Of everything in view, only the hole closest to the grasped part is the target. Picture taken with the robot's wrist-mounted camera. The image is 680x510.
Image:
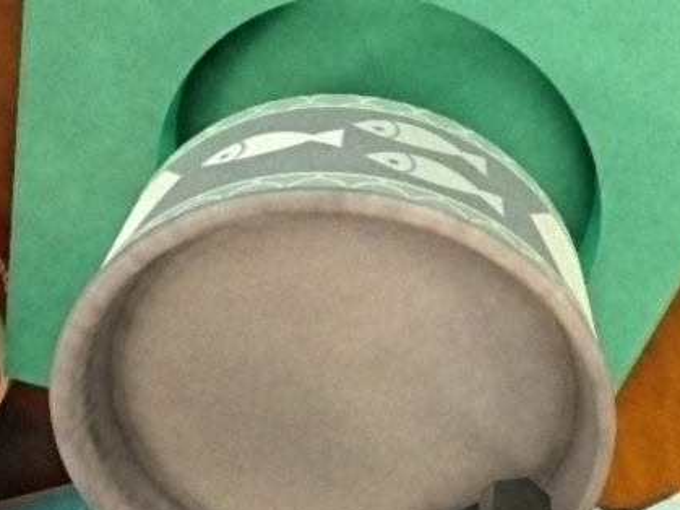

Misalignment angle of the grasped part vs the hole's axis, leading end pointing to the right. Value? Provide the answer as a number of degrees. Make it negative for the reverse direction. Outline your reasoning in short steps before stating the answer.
Leading end at (361, 321)
20 mm back along its center line: (352, 402)
If it were straight, that would be at (346, 409)
The difference has a component of 4.3 px to the right
At about 7.9 px/mm, that's 4.3 / 7.9 = 0.5 mm
Its rear end leans asin(0.5 / 20) = 1° that way, so its leading end points to the left
=> -1

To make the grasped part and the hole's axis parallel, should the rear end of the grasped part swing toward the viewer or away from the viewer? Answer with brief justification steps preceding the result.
If it were straight, the grasped part would be seen about 36° from end-on
It's seen about 32° from end-on
Its rear end leans 36 - 32 = 4° toward the viewer, so its leading end points away from the viewer
=> Away

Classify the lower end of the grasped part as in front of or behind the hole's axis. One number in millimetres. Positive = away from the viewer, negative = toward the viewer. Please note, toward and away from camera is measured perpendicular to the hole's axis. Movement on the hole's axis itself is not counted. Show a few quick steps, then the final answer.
Leading end at (361, 321), hole at (385, 223)
Gap along the axis ≈ 18.0 mm
Pushed straight in, it lands at (372, 255)
Its miss has a component of 34.0 px away from the viewer
Scale that way ≈ 5.57 px/mm
Offset = 34.0 / 5.57 = 6.1 mm
=> 6.1
